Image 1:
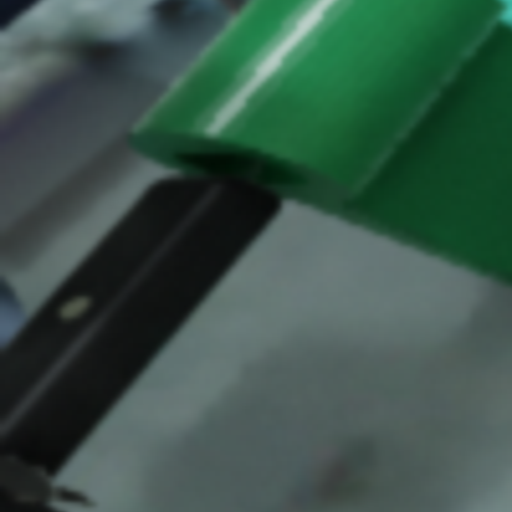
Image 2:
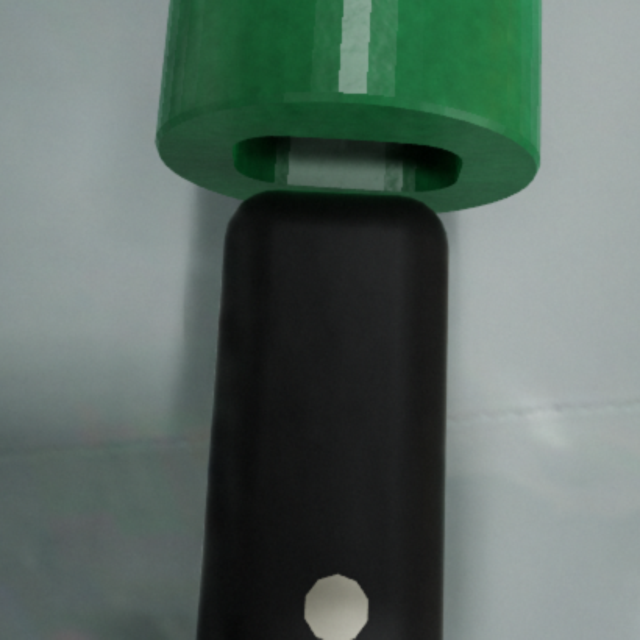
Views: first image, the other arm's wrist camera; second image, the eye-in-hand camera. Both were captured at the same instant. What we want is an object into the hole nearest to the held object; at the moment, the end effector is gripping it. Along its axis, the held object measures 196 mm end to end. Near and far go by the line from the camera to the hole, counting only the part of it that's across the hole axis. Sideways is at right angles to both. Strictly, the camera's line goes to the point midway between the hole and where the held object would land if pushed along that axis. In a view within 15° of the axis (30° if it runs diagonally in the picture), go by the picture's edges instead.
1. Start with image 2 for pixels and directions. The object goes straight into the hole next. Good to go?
Yes. It's lined up and straight, so guide it straight in.
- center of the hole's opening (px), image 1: (242, 169)
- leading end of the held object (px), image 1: (229, 182)
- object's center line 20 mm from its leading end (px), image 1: (149, 273)
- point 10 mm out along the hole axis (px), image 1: (204, 214)
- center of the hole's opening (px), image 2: (346, 165)
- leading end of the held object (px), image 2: (338, 201)
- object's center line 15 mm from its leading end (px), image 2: (329, 397)
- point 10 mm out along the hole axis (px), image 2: (339, 291)
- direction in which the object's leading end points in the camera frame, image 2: [0.05, -0.92, 0.38]
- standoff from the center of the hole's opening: 3.0 mm
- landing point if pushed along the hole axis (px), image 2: (340, 165)
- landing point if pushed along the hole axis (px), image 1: (240, 169)
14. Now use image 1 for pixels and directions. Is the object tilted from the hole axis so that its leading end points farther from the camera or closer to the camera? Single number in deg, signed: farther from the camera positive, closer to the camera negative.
1
